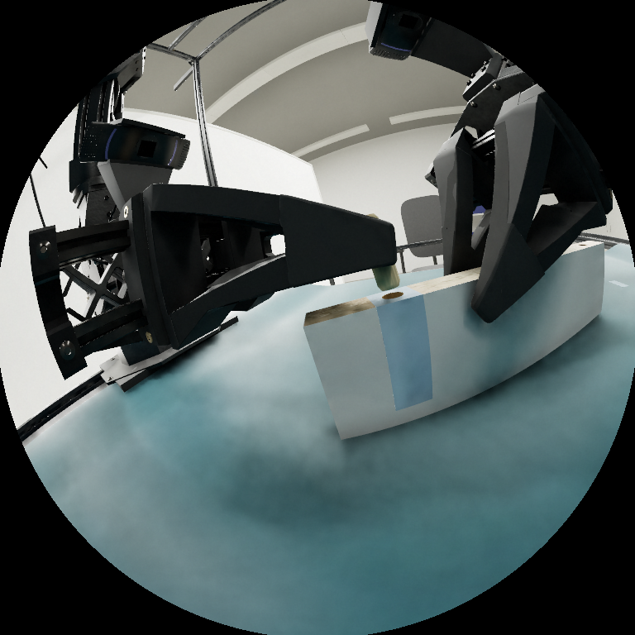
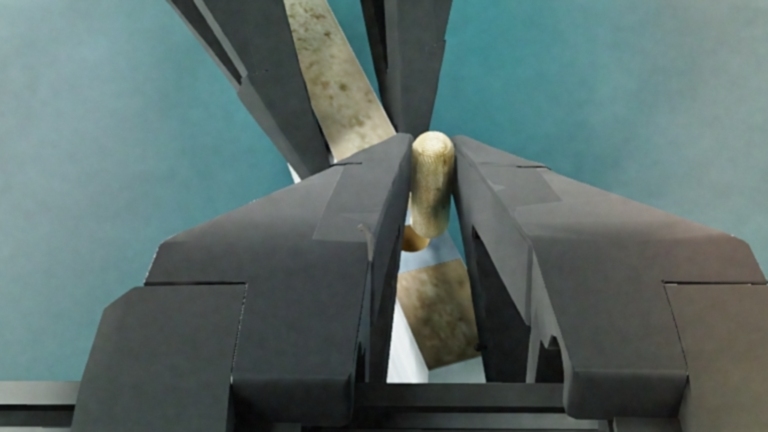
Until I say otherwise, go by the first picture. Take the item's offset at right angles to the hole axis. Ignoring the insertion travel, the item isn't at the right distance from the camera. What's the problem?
It's too close to the camera.
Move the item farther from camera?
Yes
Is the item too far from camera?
No
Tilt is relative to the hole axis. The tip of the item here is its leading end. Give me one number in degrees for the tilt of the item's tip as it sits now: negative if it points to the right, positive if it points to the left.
-6°
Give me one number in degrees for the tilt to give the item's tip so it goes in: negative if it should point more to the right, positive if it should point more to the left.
+6°
